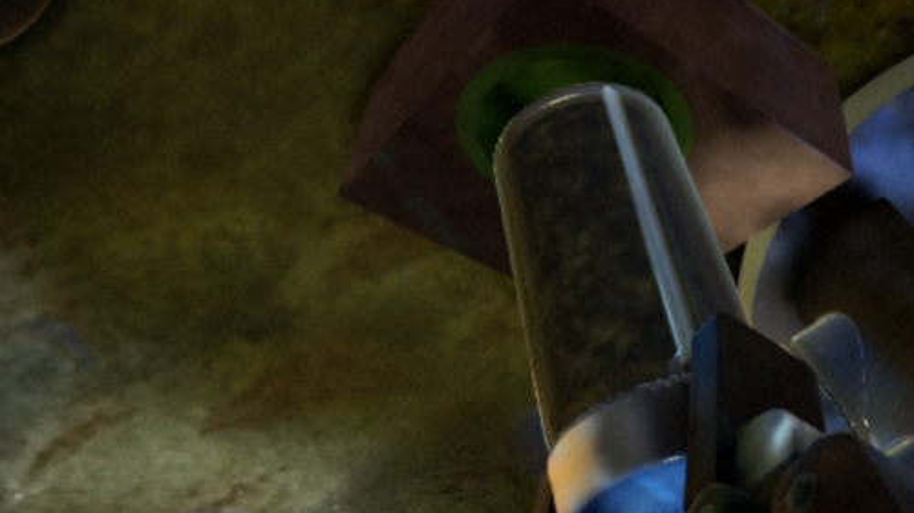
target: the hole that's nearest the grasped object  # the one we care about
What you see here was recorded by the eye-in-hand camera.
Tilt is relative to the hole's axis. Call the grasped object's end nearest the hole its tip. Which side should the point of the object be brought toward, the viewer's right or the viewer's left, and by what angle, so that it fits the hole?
The viewer's right, 15°
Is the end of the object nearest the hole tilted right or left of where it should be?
left
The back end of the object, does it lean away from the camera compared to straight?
No
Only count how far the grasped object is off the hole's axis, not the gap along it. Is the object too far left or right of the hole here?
right
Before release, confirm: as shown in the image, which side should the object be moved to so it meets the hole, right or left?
Left
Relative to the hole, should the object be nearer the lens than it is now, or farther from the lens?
Farther
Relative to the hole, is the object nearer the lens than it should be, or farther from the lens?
Nearer
